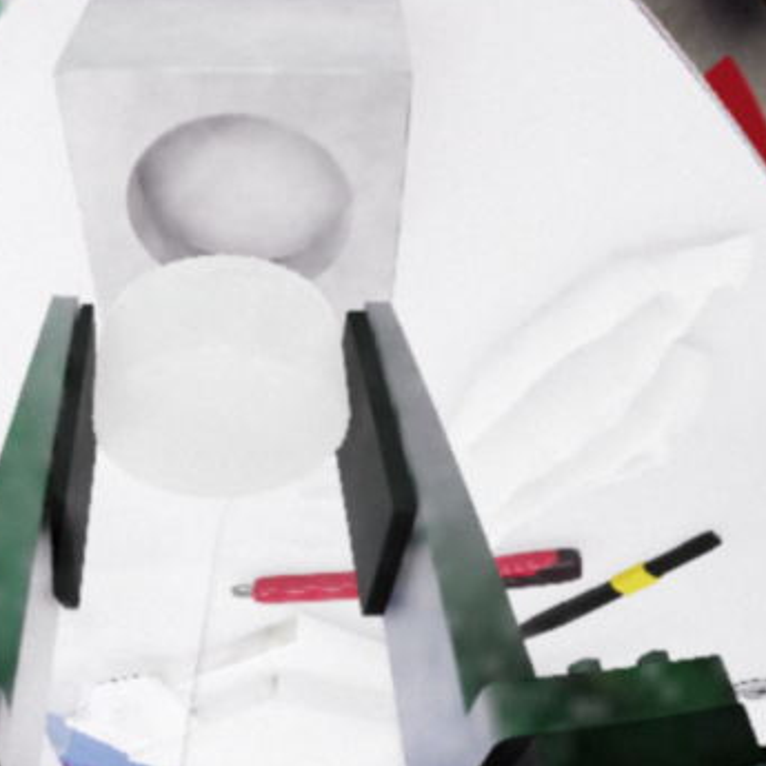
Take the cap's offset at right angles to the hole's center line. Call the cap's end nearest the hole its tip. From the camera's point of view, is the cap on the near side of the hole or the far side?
The far side.
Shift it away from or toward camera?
Toward
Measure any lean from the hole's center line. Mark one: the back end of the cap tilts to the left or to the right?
right
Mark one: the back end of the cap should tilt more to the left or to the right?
left
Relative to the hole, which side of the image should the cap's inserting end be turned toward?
Right
